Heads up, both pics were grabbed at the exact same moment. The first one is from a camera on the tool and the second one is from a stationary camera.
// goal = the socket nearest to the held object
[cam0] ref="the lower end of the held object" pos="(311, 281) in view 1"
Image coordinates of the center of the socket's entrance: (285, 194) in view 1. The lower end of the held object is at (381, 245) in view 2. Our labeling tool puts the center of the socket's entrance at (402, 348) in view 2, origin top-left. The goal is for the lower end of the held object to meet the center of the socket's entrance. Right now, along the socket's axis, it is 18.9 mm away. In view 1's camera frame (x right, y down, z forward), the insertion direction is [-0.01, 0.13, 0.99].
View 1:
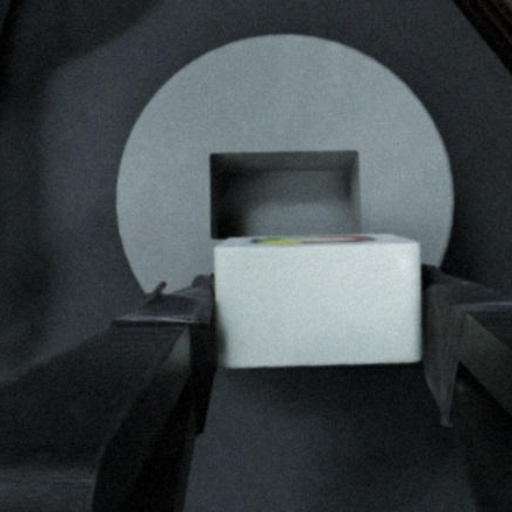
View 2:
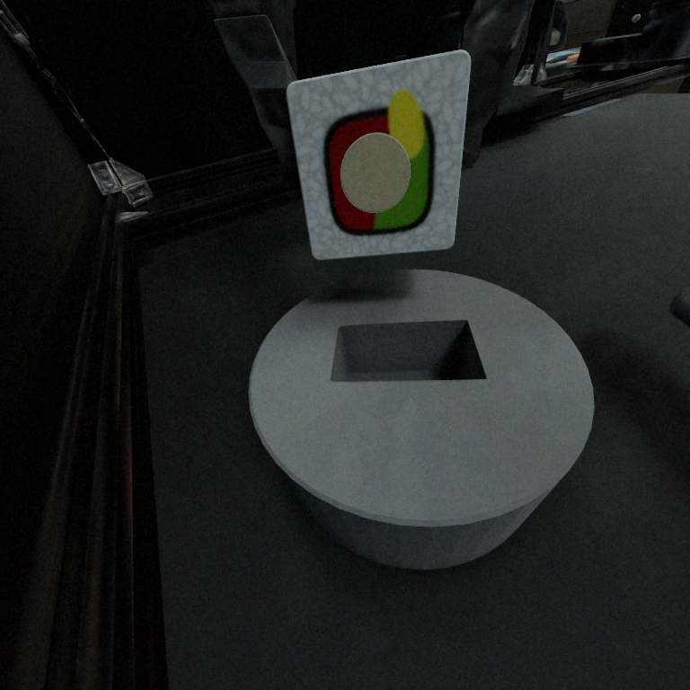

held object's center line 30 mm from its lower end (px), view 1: (319, 300)
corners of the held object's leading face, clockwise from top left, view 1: (228, 237), (391, 233), (392, 324), (231, 328)
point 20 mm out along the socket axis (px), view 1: (286, 177)
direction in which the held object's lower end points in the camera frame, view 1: [-0.01, -0.06, 1.00]
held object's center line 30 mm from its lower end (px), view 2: (374, 117)
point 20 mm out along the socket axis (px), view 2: (403, 286)
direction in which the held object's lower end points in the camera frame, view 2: [0.11, 0.84, 0.53]
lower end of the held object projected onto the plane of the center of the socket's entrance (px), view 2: (383, 299)
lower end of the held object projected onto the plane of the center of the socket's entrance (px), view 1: (307, 287)
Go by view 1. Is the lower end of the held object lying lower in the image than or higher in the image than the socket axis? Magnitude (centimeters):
lower, 2.4 cm
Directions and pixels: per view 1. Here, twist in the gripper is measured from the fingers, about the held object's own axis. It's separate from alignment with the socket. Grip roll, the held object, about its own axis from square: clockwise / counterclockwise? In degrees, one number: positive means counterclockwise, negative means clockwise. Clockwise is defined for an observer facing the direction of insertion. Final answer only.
+1
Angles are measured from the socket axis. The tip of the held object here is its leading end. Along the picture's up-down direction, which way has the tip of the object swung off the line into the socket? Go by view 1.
Upward
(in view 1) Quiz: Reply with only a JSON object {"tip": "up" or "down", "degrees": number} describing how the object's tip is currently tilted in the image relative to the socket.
{"tip": "up", "degrees": 11}
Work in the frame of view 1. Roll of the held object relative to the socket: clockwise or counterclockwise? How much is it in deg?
0 degrees
